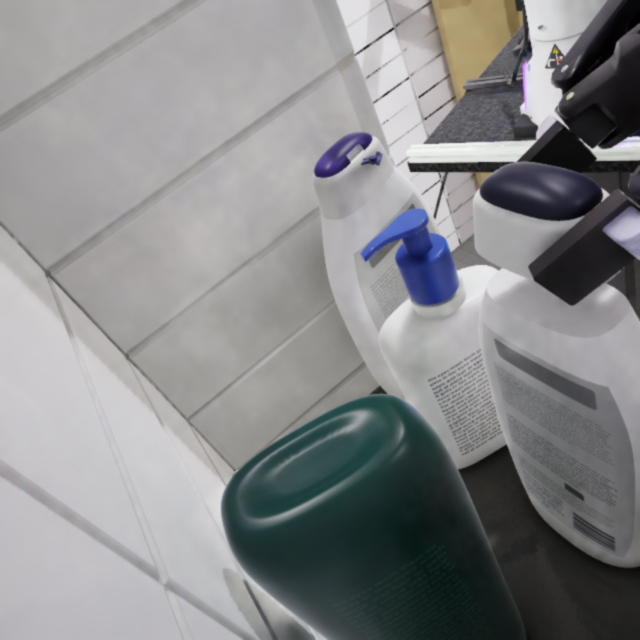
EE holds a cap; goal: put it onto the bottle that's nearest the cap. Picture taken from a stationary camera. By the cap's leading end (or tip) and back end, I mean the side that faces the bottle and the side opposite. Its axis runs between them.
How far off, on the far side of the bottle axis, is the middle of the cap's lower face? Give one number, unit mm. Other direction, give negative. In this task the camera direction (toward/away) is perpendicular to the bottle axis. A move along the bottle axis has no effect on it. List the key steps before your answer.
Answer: Leading end at (544, 250), bottle at (552, 295)
Gap along the axis ≈ 26.4 mm
Pushed straight on, it lands at (553, 298)
Its miss has a component of 3.4 px towards the camera
Scale that way ≈ 1.66 px/mm
Offset = 3.4 / 1.66 = 2.0 mm
Final answer: -2.0
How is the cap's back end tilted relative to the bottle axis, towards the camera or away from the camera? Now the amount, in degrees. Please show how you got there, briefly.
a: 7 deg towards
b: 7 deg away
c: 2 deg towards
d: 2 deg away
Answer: If it were straight, the cap would be seen about 50° from end-on
It's seen about 52° from end-on
Its back end leans 52 - 50 = 2° away from the camera, so its leading end points towards the camera
Final answer: d
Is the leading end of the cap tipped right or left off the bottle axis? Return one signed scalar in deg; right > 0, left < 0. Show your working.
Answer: Leading end at (544, 250)
30 mm back along its center line: (535, 183)
If it were straight, that would be at (533, 185)
The difference has a component of 3.2 px right
At about 3.07 px/mm, that's 3.2 / 3.07 = 1.0 mm
Its back end leans asin(1.0 / 30) = 2° that way, so its leading end points left
Final answer: -2
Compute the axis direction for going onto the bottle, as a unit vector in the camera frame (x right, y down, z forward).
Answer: [0.39, 0.68, 0.62]
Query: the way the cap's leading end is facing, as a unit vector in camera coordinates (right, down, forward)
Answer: [0.35, 0.71, 0.61]
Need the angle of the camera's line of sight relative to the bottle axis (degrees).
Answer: 46 deg
